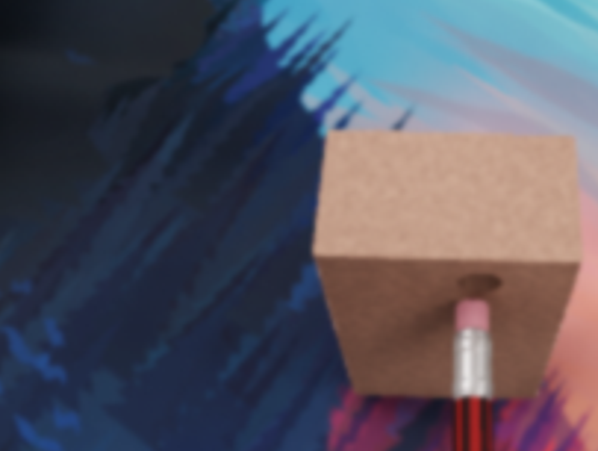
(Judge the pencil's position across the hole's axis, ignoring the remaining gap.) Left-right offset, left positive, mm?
1.5 mm
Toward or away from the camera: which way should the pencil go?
Toward the camera
